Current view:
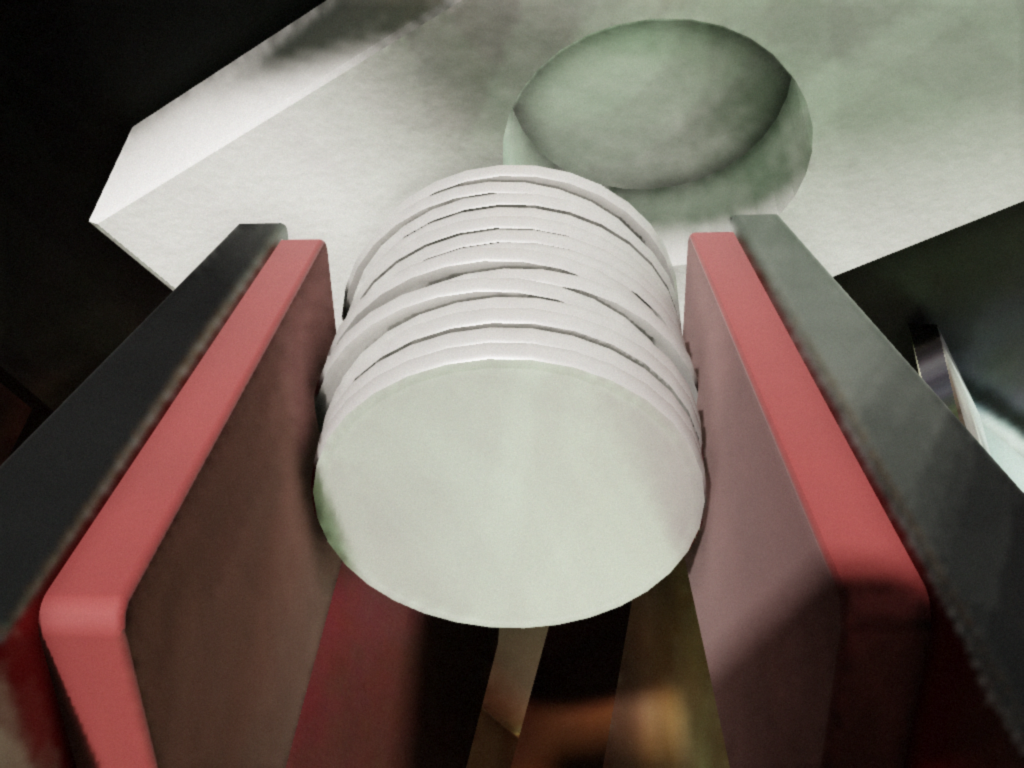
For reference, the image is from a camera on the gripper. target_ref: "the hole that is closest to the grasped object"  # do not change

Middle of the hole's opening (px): (656, 156)
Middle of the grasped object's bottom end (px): (512, 307)
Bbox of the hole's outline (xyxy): [503, 19, 812, 267]
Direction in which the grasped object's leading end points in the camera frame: [0.02, -0.65, 0.76]
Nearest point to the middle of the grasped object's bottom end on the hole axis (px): (670, 315)
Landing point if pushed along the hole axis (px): (520, 149)

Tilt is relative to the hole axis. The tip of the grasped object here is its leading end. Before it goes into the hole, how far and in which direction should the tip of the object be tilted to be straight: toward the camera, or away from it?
8° toward the camera

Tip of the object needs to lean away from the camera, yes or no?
No

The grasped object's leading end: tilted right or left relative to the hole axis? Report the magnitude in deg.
1 degree left

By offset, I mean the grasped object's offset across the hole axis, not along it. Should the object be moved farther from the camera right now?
Yes

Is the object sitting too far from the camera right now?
No
